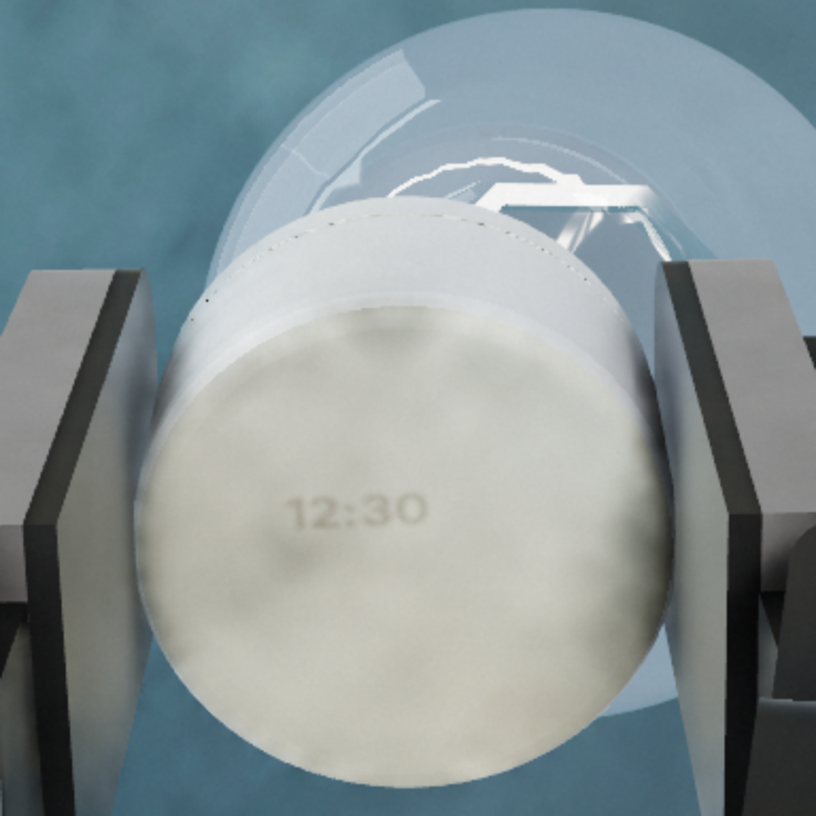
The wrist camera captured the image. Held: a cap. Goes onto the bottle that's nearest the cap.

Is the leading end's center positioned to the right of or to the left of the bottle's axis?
Left
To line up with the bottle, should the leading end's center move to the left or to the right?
Right
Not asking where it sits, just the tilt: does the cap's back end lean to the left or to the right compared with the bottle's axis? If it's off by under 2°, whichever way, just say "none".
none
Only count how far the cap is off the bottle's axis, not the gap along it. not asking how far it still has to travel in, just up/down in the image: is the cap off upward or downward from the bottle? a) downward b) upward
a
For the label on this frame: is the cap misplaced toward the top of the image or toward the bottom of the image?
Bottom
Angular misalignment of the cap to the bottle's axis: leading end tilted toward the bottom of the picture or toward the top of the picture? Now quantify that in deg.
Up, 22°
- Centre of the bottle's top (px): (570,368)
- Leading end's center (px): (408,427)
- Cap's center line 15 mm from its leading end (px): (404,538)
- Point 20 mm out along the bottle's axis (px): (586,378)
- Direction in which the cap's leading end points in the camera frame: [0.00, -0.30, 0.95]
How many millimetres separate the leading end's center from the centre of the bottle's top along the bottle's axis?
Hard to tell when looking along the axis: roughly 0 to 18 mm. A side view would settle it.
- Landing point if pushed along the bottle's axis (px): (410,420)
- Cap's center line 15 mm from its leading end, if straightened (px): (404,441)
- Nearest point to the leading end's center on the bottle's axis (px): (577,372)
